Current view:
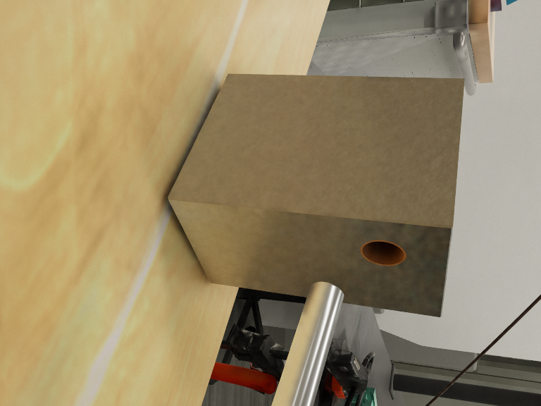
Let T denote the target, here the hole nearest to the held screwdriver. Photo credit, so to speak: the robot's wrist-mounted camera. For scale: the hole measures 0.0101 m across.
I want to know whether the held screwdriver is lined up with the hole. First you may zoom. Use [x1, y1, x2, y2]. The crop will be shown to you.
[150, 116, 440, 406]
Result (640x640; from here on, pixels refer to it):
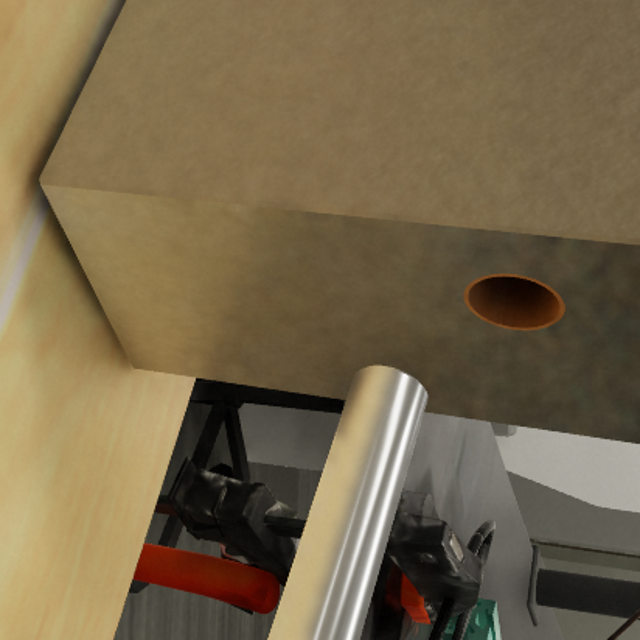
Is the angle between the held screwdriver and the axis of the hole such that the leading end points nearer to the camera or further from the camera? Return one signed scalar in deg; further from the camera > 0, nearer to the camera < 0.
-1
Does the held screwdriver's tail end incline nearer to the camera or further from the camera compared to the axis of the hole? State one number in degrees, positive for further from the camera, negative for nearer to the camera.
1
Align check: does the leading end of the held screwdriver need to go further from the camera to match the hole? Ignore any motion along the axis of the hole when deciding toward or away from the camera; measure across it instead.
yes
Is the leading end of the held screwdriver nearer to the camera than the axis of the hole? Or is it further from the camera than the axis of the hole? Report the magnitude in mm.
nearer, 2.3 mm
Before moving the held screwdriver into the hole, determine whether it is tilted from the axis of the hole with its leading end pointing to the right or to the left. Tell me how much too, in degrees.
right, 4°
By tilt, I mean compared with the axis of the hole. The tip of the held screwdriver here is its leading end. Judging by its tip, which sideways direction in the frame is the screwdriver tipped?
Right
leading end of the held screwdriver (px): (392,383)
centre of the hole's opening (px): (513,302)
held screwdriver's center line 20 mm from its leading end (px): (337,563)
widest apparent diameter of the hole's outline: 93 px
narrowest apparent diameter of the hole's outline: 50 px
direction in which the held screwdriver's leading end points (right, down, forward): [0.32, -0.76, 0.56]
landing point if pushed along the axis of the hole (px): (417,271)
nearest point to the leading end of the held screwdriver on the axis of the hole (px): (494,417)
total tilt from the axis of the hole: 4°
